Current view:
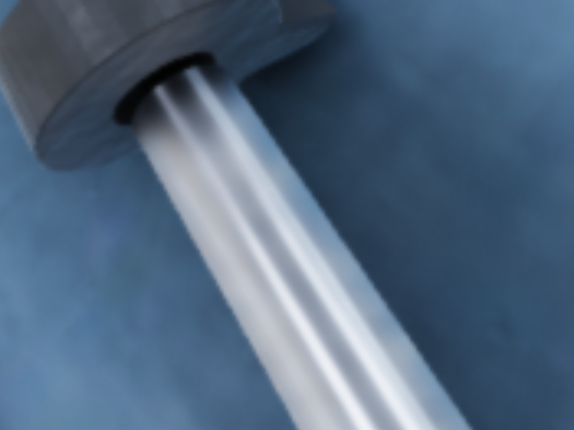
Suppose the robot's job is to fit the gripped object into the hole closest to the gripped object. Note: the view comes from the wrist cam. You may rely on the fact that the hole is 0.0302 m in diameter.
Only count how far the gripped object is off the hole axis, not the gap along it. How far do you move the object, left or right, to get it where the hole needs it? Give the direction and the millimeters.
1.8 mm left

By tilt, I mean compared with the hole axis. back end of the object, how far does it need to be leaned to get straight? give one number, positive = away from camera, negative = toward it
+8.4°
